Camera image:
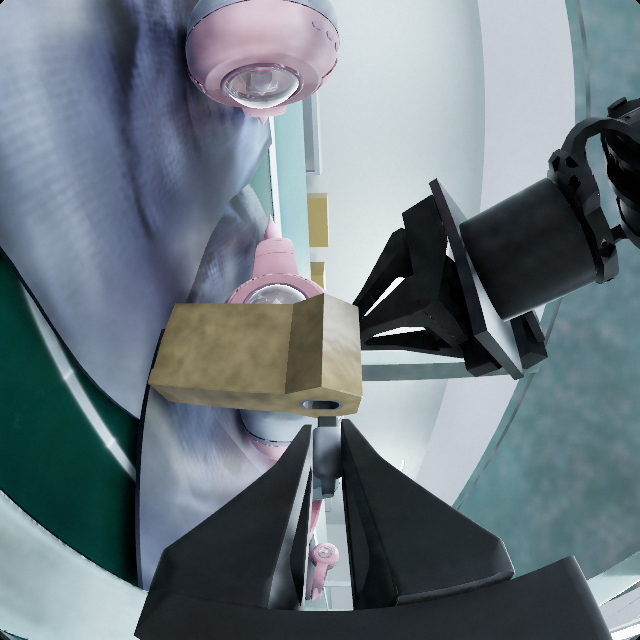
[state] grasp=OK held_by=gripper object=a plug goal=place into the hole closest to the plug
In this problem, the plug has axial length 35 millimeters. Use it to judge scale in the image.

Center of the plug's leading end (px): (327, 418)
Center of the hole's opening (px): (321, 405)
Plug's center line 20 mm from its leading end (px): (328, 460)
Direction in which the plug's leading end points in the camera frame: [0.01, -0.57, 0.82]
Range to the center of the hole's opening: 13.0 cm
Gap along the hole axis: 6 mm
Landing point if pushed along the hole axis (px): (328, 405)
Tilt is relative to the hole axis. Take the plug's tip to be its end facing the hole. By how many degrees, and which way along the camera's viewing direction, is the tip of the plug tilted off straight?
18° away from the camera
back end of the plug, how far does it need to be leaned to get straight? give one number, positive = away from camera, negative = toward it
+18°
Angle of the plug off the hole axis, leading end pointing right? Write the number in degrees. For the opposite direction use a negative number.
-1
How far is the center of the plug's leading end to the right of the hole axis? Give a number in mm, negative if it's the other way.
3
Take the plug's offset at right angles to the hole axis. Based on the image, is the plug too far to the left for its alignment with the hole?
No
